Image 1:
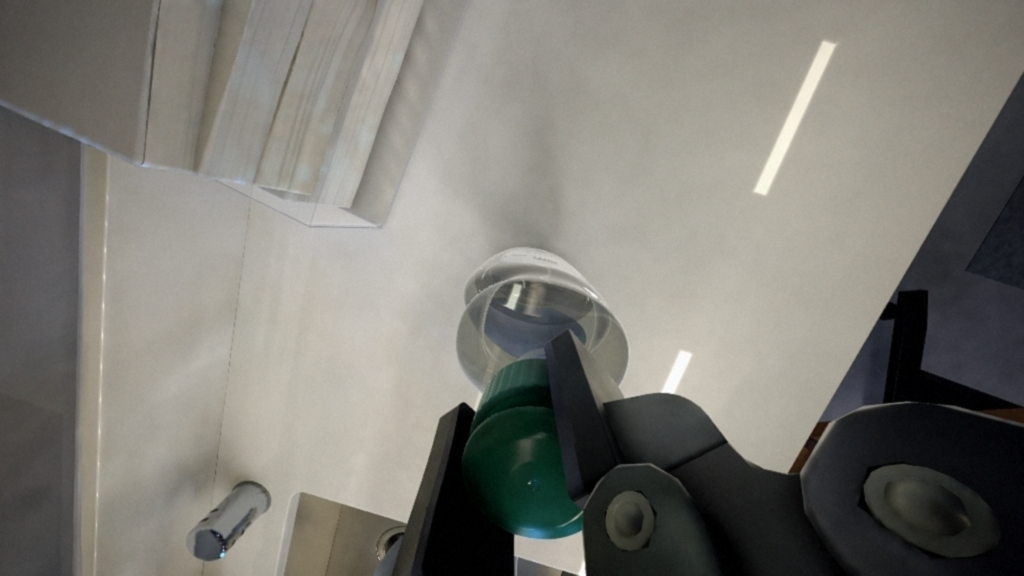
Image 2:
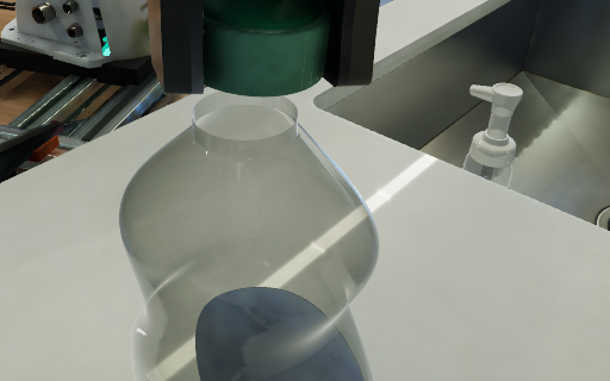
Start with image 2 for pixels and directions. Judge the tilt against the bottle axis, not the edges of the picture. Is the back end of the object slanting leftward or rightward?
It slants rightward.
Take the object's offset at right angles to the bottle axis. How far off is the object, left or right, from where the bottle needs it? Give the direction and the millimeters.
2 mm right
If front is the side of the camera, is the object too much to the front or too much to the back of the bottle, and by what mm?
Too much to the front, 3 mm.
